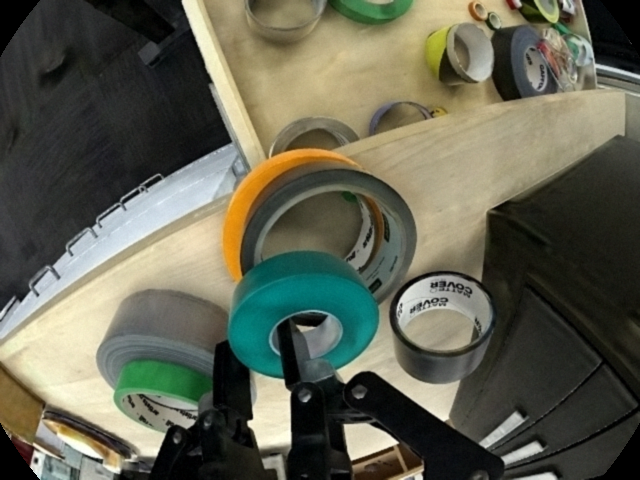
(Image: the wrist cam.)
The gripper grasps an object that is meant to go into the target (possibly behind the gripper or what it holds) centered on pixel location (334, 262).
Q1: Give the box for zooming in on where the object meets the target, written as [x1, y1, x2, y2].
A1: [150, 150, 450, 450]
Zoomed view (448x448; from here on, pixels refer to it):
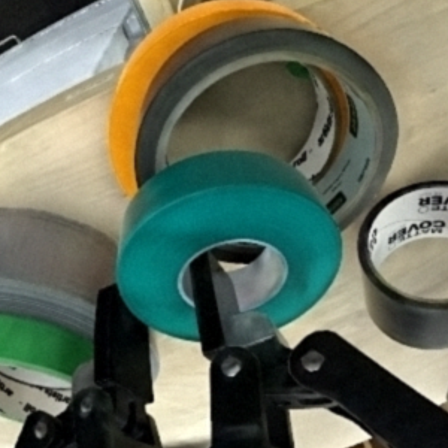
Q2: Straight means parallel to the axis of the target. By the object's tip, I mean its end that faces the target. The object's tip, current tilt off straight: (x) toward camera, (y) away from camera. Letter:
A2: y
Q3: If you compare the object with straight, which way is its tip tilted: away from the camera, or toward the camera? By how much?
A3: Away from the camera, 2 degrees
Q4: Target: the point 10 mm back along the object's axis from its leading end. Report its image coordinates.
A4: (228, 259)
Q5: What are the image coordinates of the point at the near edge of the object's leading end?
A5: (189, 155)
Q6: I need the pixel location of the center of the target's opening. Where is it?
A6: (275, 167)
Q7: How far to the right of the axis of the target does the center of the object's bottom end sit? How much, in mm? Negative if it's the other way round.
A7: -24.8
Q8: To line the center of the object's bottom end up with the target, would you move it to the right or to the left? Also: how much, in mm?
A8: 24.8 mm right
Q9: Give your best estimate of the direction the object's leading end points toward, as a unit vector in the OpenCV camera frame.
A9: [-0.21, -0.43, 0.88]
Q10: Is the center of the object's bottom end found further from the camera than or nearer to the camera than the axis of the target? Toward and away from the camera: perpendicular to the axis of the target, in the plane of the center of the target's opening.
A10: further
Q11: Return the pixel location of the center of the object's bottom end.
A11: (224, 239)
